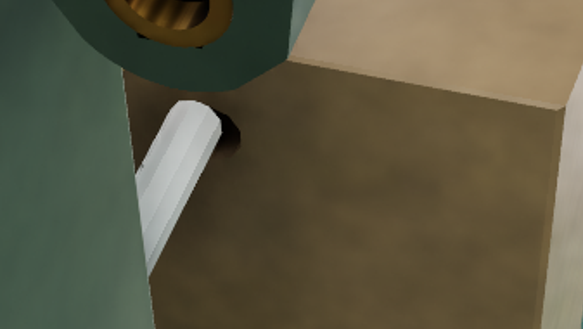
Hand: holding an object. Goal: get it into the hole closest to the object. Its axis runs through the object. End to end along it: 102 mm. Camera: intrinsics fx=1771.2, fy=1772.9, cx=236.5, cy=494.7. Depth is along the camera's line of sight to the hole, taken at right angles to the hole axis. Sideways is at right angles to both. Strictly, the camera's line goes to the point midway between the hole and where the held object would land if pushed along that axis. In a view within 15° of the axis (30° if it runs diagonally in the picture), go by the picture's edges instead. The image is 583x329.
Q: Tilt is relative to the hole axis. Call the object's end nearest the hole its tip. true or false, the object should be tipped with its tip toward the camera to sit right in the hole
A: false

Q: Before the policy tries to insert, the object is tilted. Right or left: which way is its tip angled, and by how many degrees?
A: Left, 3 degrees

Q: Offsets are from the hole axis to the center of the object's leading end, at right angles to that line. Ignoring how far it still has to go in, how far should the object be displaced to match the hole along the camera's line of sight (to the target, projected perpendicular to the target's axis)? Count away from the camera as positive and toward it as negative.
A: +3.7 mm

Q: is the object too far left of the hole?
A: yes
